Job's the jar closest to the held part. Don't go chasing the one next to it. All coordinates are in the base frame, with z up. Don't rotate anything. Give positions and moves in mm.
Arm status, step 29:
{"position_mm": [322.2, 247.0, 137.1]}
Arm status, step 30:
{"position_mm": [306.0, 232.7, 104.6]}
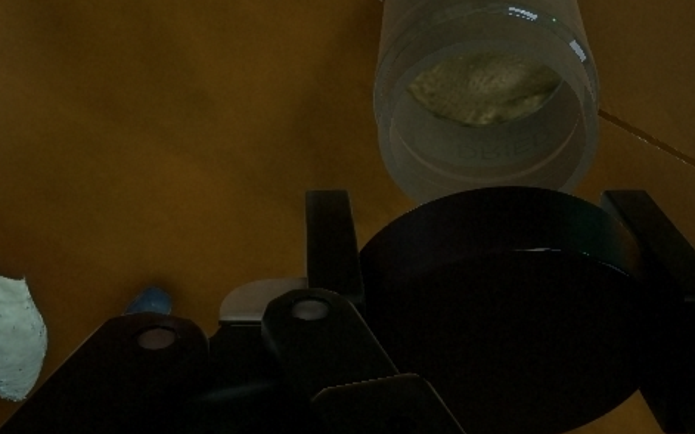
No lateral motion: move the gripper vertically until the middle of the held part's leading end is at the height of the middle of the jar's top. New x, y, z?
[306.0, 232.7, 67.9]
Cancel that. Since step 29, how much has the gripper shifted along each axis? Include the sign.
[-16.2, -14.3, -32.5]
